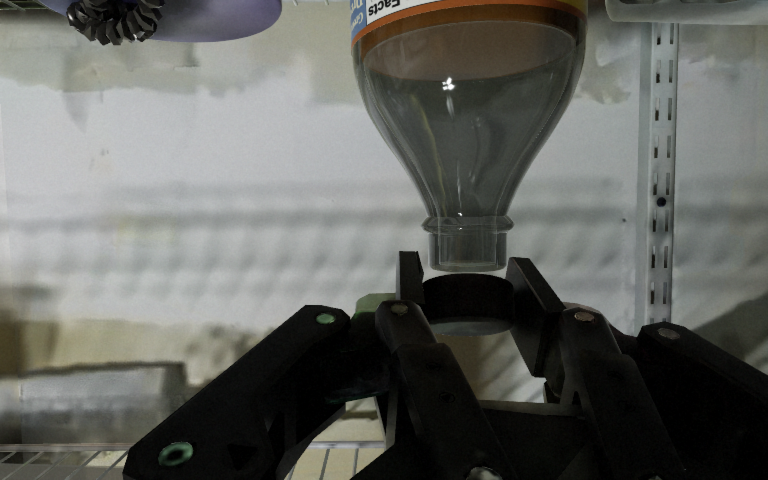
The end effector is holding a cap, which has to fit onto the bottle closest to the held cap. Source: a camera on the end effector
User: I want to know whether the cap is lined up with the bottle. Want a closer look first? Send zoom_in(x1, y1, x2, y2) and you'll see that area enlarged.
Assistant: zoom_in(390, 200, 540, 350)
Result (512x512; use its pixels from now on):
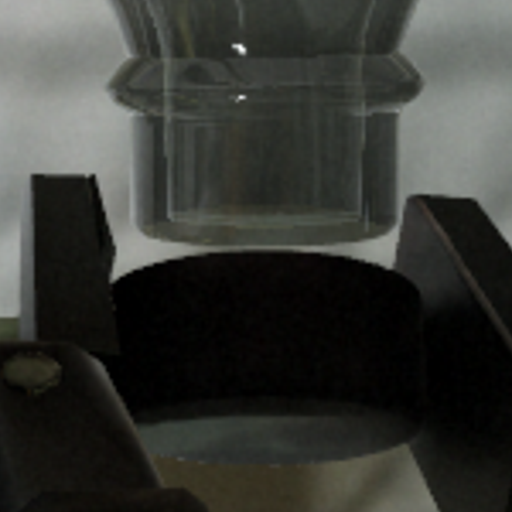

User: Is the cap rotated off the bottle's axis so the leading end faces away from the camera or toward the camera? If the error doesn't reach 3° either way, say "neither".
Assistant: Away

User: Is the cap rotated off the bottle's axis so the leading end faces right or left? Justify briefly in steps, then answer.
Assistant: Leading end at [258, 301]
10 mm back along its center line: [261, 404]
If it were straight, that would be at [257, 404]
The difference has a component of 3.2 px right
At about 10.77 px/mm, that's 3.2 / 10.77 = 0.3 mm
Its rear end leans asin(0.3 / 10) = 2° that way, so its leading end points left
=> Left
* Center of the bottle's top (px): [262, 232]
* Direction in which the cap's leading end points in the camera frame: [0.04, -0.92, 0.39]
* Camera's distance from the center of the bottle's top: 16.0 cm
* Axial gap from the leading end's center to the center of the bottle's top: 7.0 mm
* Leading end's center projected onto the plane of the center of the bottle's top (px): [258, 228]
